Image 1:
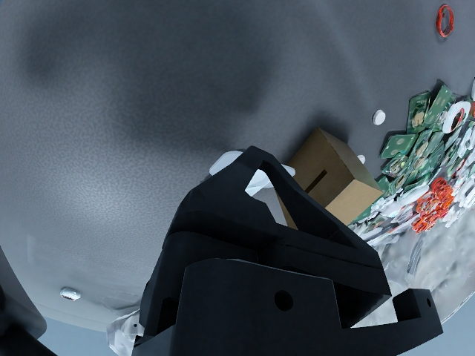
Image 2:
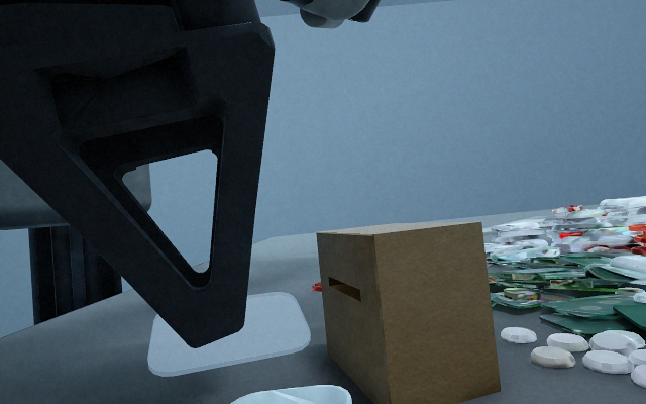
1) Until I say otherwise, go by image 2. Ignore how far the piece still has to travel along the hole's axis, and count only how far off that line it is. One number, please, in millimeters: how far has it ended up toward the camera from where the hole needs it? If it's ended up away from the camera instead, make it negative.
+3.1 mm
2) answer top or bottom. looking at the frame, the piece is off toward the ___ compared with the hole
bottom
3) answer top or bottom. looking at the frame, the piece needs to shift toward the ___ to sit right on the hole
top
